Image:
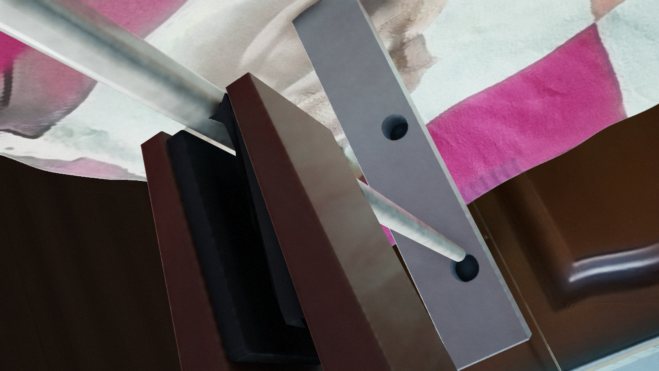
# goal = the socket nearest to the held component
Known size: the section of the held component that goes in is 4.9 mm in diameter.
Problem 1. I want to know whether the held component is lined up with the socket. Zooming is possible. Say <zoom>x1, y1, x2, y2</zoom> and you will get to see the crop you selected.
<zoom>420, 200, 520, 300</zoom>
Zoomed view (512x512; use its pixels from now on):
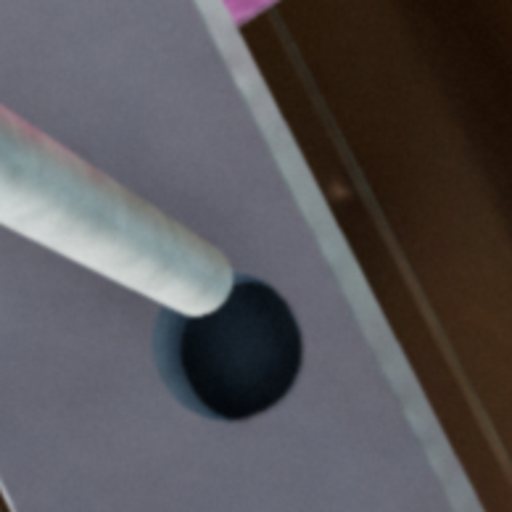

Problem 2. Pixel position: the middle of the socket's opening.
(226, 345)

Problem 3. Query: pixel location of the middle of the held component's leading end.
(201, 281)

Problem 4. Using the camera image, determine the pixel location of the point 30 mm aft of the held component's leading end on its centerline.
(46, 192)

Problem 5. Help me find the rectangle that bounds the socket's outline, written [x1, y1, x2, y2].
[152, 271, 301, 420]

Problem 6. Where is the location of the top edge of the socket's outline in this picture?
(224, 271)

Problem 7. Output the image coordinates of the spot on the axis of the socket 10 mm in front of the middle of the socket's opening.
(208, 341)

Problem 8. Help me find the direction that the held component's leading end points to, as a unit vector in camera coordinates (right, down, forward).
[0.45, 0.25, 0.85]

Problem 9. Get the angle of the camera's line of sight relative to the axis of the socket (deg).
7.1°

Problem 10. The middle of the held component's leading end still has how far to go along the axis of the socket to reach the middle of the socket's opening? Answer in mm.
Can't tell exactly when looking along the axis: about 27 to 54 mm. A look from the side would help.

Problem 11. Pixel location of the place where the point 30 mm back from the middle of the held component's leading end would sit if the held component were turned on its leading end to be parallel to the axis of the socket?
(130, 254)

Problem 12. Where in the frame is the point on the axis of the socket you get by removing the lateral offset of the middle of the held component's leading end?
(164, 329)

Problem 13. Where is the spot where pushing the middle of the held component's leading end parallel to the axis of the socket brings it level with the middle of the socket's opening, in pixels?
(258, 304)

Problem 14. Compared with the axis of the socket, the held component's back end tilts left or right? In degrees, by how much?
Left, 8.9°

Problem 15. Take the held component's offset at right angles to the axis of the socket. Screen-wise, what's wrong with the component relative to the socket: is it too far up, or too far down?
It's too far up on the screen.

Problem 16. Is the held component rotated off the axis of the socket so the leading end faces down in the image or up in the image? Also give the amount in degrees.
Down, 6.8°

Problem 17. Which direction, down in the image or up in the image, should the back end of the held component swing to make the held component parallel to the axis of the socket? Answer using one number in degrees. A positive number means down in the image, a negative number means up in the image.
6.8

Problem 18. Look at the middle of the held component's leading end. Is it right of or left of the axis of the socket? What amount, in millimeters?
Right, 2 mm
